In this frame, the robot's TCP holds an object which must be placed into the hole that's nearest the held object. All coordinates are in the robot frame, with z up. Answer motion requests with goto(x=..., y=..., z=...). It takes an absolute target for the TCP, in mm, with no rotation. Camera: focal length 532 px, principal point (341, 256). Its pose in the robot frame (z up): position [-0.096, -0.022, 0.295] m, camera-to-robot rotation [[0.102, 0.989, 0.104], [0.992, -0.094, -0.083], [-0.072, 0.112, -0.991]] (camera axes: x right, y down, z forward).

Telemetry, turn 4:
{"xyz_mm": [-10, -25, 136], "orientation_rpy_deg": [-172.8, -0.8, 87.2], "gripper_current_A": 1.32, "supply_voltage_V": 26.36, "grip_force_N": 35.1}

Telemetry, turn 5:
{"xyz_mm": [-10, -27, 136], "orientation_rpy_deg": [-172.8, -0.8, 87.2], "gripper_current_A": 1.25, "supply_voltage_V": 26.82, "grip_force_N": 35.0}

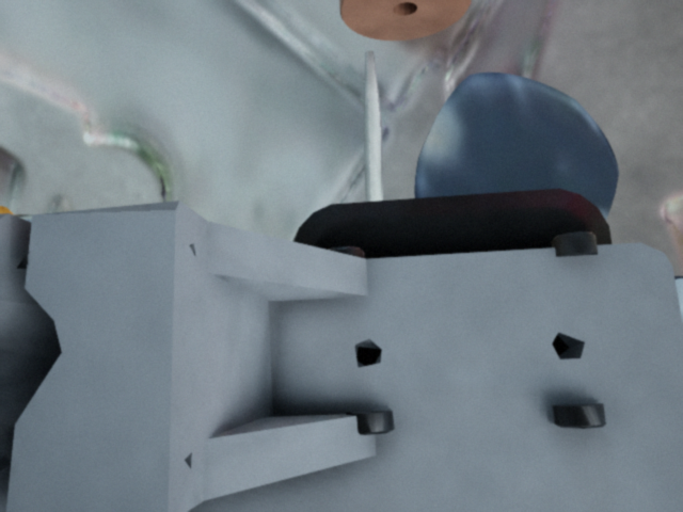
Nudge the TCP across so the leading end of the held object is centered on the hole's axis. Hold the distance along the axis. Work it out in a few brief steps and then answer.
Now at [-10, -27, 136]
Move by [-1, 12, 8]
x: -10 - 1 = -11
y: -27 + 12 = -15
z: 136 + 8 = 144
So: goto(x=-11, y=-15, z=144)
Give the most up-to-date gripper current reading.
1.25 A
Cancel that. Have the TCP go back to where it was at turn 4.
goto(x=-10, y=-25, z=136)
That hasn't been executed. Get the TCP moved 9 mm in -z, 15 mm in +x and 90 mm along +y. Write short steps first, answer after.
Now at [-10, -27, 136]
Move by [15, 90, -9]
x: -10 + 15 = 5
y: -27 + 90 = 63
z: 136 - 9 = 127
So: goto(x=5, y=63, z=127)
